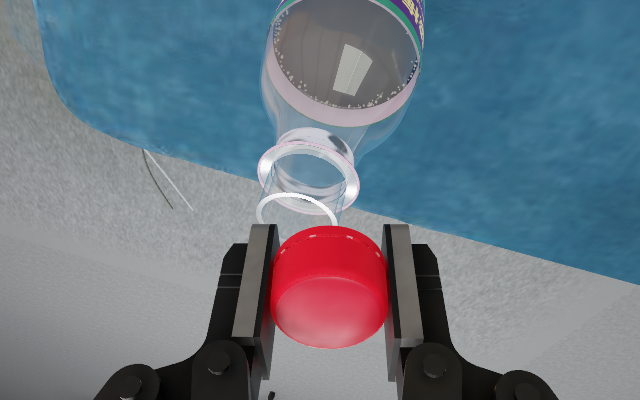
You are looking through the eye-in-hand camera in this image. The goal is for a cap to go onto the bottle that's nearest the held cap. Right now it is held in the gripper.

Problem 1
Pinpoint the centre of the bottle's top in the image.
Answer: [296, 221]

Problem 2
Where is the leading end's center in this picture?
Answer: [329, 267]

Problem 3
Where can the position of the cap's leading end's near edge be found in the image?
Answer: [339, 225]

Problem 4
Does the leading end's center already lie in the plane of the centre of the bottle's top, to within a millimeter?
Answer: no

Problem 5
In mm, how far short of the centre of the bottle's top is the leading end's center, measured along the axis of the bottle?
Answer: 14 mm

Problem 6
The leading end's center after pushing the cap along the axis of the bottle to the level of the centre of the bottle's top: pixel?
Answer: [338, 227]

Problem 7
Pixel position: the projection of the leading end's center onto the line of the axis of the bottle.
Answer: [285, 260]

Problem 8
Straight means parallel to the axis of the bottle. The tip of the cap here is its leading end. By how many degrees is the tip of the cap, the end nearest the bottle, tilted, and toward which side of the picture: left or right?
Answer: 7.5° to the left

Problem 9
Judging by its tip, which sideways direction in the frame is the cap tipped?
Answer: Left

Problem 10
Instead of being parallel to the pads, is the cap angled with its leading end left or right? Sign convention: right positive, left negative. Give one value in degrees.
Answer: -0.9

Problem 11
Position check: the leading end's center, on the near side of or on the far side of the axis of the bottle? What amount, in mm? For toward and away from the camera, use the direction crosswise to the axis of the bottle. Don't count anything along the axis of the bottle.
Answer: 2 mm to the near side

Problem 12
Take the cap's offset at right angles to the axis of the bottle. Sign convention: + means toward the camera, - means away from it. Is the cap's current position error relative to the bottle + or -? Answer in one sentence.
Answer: The error is +.

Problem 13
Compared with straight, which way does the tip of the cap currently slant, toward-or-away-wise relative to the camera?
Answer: Away from the camera

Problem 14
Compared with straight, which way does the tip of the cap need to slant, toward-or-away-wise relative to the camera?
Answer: Toward the camera
